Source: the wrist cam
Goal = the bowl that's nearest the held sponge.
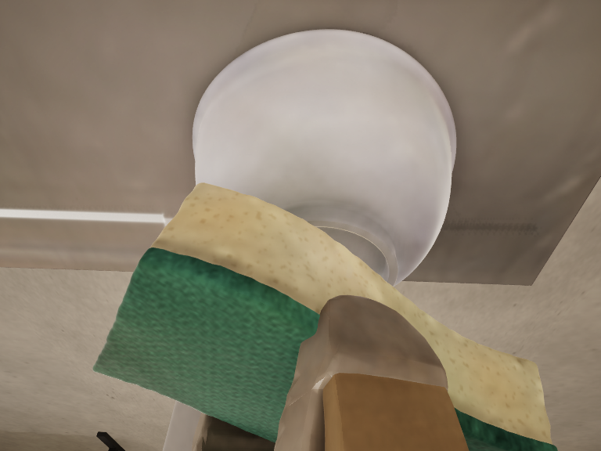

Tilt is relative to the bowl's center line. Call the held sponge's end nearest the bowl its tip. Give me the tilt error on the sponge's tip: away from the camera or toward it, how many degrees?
Away from the camera, 2°
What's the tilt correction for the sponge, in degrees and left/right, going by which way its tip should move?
9° left
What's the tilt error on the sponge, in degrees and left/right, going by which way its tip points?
9° right
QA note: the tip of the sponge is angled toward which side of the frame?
Right
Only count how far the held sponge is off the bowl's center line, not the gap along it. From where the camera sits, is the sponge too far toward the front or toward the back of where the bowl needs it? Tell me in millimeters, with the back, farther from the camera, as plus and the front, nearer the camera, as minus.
-4.2 mm
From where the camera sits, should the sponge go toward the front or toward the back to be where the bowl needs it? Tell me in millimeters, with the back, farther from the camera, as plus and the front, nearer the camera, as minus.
+4.2 mm
